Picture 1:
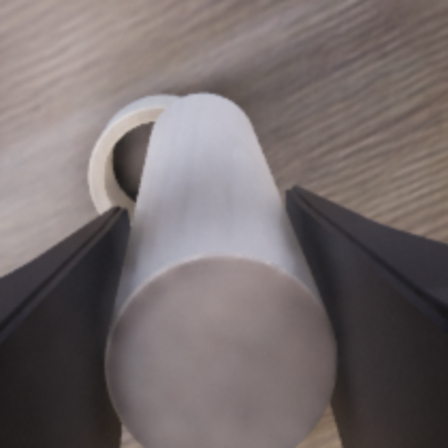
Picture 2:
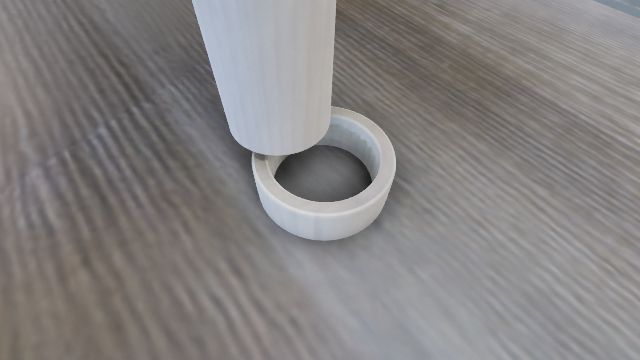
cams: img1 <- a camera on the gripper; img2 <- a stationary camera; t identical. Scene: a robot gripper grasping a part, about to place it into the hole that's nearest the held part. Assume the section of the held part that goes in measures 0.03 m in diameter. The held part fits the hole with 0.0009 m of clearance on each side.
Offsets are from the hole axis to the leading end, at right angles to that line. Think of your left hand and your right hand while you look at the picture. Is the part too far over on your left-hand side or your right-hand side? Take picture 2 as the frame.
It's too far over on the left-hand side.

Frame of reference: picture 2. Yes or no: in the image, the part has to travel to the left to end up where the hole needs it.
No

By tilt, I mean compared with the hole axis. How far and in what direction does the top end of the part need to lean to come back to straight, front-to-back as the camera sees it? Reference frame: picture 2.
2° toward the camera

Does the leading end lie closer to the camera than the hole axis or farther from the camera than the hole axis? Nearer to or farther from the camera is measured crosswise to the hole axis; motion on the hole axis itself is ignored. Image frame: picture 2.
farther

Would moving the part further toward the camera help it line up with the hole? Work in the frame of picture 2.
Yes
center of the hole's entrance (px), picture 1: (159, 177)
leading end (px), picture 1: (202, 145)
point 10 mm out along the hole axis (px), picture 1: (156, 190)
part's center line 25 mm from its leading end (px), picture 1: (205, 177)
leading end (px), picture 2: (280, 118)
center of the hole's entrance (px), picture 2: (323, 152)
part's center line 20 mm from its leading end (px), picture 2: (273, 57)
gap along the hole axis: 4 mm
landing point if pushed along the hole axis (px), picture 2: (281, 127)
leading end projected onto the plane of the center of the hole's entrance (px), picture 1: (202, 141)
